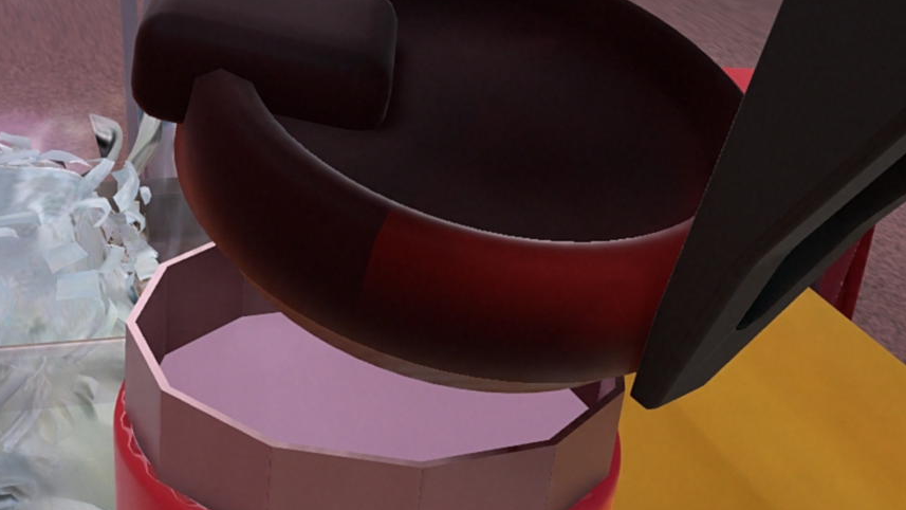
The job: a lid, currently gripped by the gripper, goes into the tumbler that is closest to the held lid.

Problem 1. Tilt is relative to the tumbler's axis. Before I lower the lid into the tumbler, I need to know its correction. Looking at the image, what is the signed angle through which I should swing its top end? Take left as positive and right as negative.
8°
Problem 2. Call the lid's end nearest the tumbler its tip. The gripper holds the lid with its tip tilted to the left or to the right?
The tip is tilted to the left.
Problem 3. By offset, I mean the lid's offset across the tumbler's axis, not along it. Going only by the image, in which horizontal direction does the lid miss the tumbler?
Rightward
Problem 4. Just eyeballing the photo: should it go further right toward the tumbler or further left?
It should go further left.
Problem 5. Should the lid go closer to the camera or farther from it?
Closer
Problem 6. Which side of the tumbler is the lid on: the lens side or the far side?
the far side
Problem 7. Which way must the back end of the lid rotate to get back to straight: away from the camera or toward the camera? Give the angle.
Away from the camera, 12°
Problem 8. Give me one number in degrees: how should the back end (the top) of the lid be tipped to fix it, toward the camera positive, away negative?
-12°
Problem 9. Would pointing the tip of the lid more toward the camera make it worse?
No
